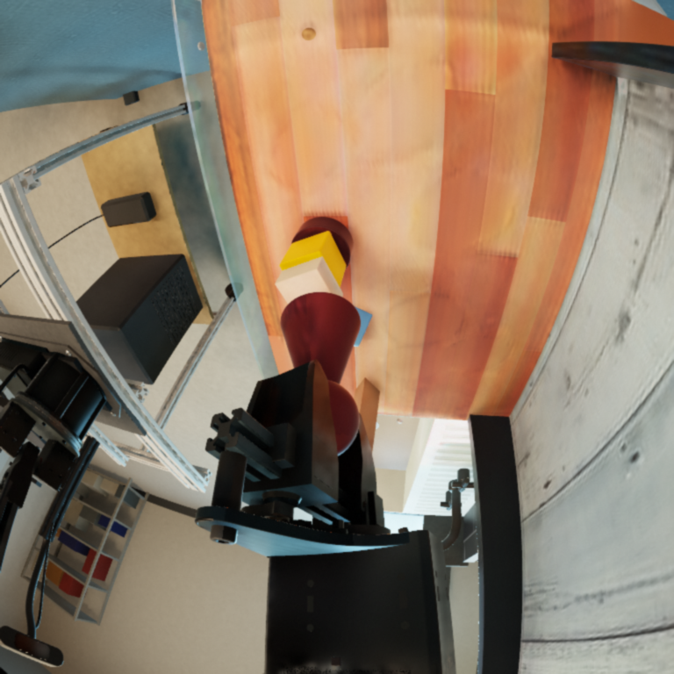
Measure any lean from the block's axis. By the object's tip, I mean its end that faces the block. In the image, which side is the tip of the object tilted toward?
Left
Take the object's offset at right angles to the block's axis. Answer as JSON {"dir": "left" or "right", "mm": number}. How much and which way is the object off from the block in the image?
{"dir": "right", "mm": 11}
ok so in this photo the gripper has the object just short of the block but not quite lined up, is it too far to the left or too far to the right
too far to the right
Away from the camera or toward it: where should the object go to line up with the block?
Away from it
